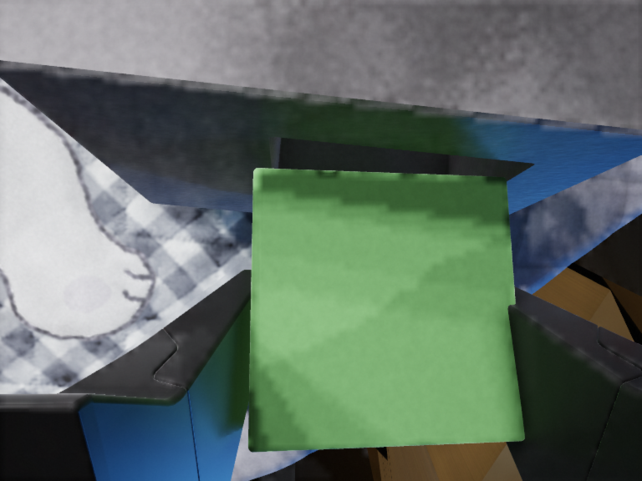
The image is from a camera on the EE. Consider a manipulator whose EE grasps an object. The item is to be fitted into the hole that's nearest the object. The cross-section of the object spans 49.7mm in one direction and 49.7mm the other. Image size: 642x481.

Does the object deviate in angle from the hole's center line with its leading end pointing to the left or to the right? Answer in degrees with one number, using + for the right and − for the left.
-5
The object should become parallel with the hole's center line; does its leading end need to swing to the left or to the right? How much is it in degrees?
5° right
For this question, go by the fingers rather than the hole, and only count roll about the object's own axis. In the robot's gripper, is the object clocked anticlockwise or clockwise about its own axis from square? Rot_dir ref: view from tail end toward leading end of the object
Clockwise
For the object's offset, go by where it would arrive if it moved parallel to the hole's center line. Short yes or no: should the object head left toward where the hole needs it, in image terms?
No
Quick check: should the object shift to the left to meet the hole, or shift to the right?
It should shift to the right.
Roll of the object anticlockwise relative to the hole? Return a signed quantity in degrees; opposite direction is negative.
-3
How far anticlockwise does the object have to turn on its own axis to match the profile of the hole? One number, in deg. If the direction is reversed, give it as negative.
3
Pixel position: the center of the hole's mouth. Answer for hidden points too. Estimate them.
(378, 186)
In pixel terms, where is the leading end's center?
(358, 202)
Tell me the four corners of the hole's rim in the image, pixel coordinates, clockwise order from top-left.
(268, 136), (536, 163), (446, 218), (274, 202)
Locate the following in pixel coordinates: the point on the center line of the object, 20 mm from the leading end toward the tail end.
(359, 285)
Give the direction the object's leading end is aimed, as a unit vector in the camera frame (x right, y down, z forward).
[-0.01, -0.99, 0.16]
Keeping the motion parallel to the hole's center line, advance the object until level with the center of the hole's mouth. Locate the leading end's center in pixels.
(359, 185)
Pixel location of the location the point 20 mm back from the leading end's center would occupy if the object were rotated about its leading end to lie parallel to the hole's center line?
(352, 285)
